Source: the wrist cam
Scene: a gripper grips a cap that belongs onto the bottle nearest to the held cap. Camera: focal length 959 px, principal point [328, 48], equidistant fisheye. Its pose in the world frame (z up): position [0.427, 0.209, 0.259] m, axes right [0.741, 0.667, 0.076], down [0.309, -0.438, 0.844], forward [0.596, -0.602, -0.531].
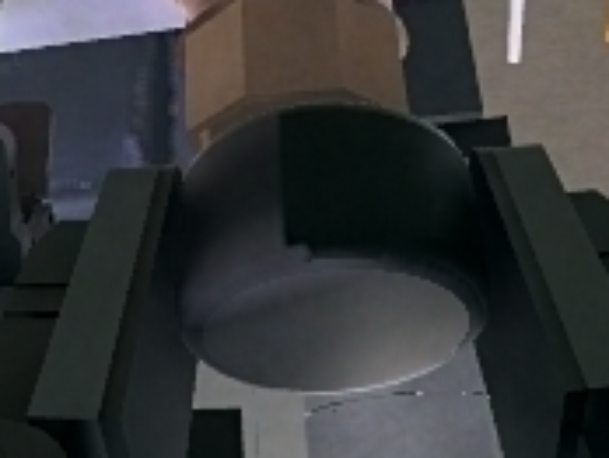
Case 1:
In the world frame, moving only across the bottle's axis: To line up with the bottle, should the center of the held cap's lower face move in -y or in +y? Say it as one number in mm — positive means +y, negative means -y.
-1.9
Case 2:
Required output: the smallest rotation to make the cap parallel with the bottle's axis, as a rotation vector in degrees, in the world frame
[9, 9, 0]
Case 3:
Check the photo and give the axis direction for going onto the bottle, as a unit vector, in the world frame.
[0.00, 0.00, -1.00]
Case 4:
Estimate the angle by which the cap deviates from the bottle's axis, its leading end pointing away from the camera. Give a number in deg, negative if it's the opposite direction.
13
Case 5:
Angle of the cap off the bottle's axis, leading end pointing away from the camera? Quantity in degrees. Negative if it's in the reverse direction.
13
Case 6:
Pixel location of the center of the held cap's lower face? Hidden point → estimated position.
[325, 186]
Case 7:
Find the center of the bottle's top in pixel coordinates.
[297, 146]
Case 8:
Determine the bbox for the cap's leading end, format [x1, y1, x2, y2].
[183, 91, 466, 261]
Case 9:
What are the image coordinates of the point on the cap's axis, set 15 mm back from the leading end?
[334, 313]
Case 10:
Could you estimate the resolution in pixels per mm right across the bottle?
9.4
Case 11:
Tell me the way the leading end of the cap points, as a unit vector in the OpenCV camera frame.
[-0.06, -0.71, 0.70]
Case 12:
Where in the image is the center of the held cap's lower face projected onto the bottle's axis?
[300, 189]
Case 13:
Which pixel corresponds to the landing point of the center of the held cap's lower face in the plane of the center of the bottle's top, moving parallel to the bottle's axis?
[321, 144]
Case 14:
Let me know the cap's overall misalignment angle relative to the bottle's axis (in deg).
13 degrees
